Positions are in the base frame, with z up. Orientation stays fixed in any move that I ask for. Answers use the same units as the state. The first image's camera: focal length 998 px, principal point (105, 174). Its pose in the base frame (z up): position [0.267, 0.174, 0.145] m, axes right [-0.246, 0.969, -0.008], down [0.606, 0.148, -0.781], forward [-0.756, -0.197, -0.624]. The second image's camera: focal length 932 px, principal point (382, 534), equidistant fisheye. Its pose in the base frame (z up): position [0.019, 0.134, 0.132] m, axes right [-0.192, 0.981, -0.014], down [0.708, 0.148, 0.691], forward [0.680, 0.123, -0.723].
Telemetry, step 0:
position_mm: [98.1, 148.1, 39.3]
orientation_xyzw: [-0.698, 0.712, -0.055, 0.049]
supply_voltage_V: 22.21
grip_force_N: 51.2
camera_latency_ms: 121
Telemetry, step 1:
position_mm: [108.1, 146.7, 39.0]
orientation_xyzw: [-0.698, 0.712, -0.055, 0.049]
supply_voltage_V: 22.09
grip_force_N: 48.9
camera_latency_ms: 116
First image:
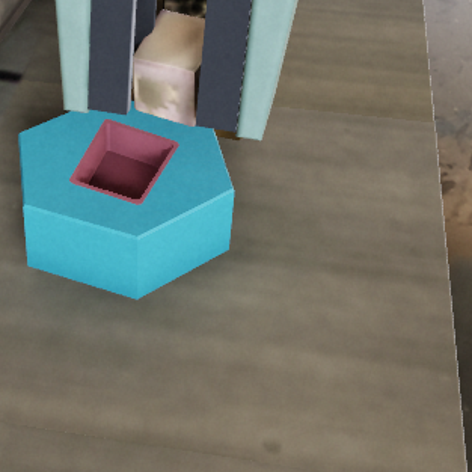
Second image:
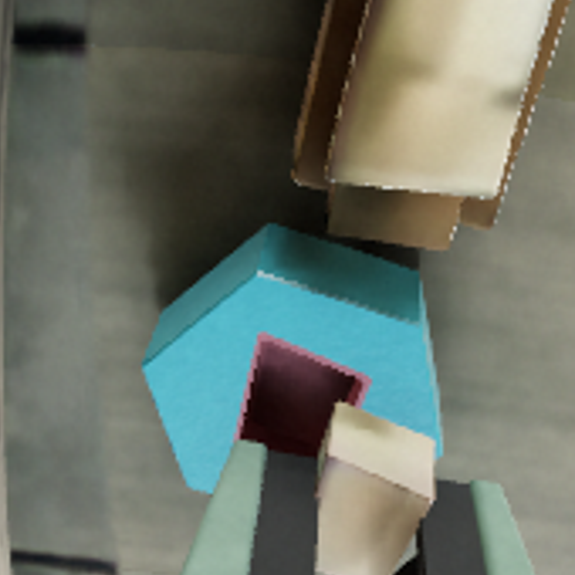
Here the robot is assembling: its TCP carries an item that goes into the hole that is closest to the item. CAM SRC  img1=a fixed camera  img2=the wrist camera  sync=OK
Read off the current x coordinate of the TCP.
108.1 mm
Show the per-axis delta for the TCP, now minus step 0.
[10.0, -1.4, -0.3]
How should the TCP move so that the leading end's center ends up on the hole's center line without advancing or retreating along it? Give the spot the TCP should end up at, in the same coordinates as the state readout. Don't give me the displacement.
[112.3, 136.3, 39.0]
